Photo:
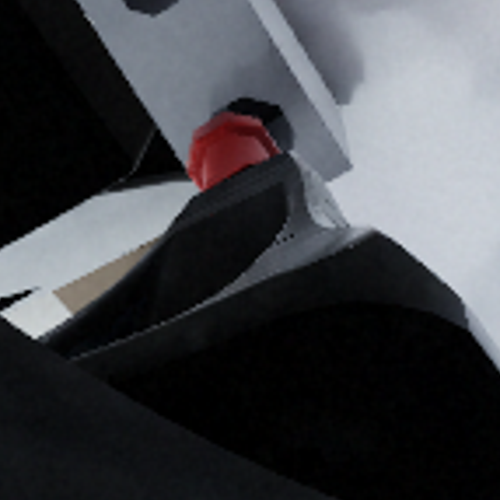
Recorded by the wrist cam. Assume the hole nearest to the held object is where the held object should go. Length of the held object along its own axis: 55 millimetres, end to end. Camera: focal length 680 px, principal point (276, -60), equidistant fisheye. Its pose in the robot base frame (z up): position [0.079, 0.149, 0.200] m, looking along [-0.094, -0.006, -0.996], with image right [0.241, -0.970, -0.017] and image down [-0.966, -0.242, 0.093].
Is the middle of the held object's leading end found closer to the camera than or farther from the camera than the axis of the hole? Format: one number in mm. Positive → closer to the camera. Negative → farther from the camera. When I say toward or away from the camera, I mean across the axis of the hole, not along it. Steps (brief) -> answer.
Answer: Leading end at (231, 153), hole at (249, 140)
Gap along the axis ≈ 13.9 mm
Pushed straight in, it lands at (235, 131)
Its miss has a component of 6.4 px closer to the camera
Scale that way ≈ 3.74 px/mm
Offset = 6.4 / 3.74 = 1.7 mm
Answer: 1.7
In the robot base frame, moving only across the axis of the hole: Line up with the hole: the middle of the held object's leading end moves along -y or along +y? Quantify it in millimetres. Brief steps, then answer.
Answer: Move right ≈ 3.8 mm, along [0.07, -1.00, 0.00]
Move farther from the camera ≈ 1.7 mm, along [-1.00, -0.07, 0.00]
y: 3.8 × -1.0 + 1.7 × -0.07 = -3.9 mm
Answer: -y, 3.9 mm
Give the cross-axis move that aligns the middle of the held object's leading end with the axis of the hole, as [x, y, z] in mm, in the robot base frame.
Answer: [-1.4, -3.9, 0.0]
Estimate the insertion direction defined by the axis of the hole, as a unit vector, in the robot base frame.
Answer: [0.00, 0.00, -1.00]
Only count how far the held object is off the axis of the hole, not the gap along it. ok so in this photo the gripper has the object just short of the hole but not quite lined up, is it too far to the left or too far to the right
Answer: too far to the left
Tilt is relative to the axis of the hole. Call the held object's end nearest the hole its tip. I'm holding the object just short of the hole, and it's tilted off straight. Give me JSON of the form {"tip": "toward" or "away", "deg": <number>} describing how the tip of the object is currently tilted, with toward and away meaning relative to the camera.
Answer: {"tip": "away", "deg": 9}
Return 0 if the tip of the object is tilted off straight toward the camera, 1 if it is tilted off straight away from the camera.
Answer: 1
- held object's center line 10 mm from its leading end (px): (236, 166)
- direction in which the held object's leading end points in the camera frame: [-0.18, 0.03, 0.98]
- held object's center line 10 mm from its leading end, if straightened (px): (227, 172)
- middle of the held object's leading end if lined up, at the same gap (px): (246, 163)
